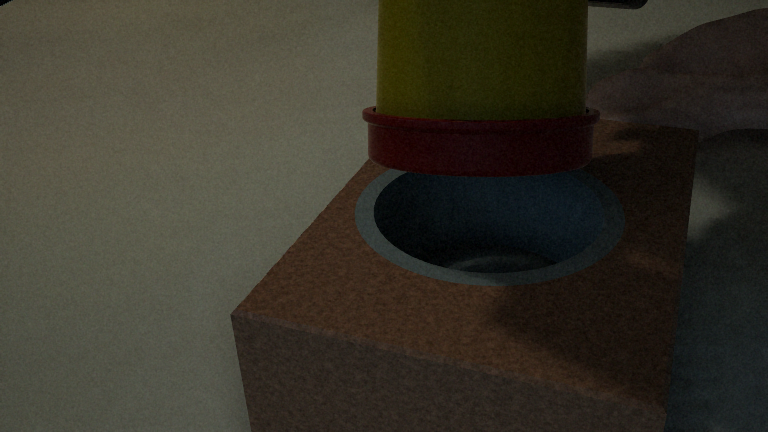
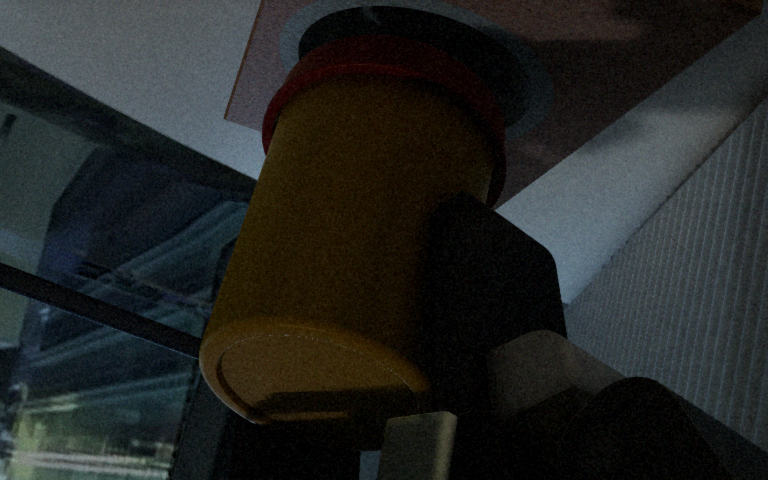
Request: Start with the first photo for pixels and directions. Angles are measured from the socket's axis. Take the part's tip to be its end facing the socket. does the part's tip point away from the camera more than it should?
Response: no
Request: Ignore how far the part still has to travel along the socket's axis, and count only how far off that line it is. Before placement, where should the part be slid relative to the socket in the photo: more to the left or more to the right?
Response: It should be slid more to the right.
